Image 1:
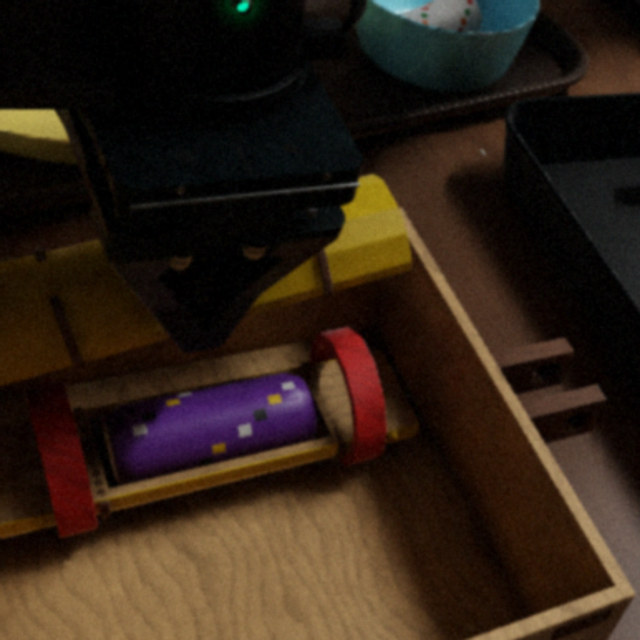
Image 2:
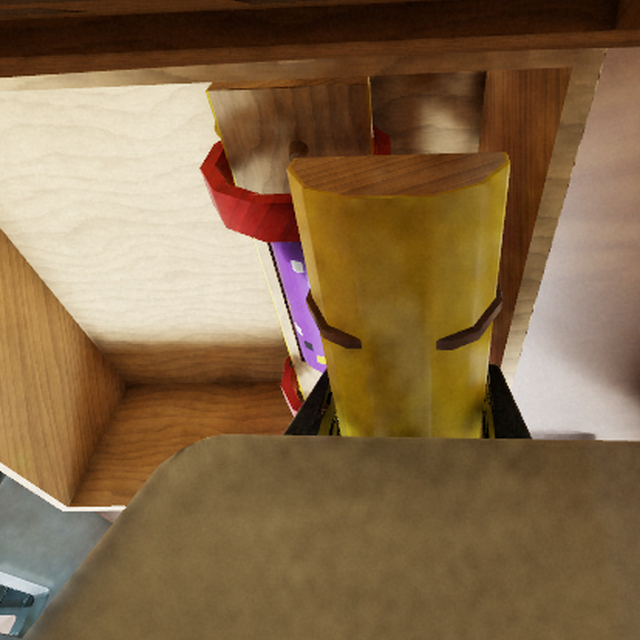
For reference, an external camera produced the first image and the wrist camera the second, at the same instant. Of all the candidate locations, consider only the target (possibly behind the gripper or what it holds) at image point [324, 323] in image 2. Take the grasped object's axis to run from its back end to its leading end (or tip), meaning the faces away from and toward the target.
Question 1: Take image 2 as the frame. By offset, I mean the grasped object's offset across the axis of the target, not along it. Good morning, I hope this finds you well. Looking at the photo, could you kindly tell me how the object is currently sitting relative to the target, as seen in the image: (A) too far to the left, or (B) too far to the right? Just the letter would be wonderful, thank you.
B

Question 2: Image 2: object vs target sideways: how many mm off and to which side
28 mm, right

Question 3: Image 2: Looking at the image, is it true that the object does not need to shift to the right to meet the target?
Yes

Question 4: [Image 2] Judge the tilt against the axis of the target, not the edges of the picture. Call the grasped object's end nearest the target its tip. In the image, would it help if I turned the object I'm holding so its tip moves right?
No

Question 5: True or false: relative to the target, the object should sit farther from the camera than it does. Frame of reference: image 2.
True

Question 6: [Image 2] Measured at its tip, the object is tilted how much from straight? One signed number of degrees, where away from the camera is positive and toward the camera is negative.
+7°

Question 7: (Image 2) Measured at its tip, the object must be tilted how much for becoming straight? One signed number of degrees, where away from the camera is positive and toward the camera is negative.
-7°

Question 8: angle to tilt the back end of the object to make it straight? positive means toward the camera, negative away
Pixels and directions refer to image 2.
-7°
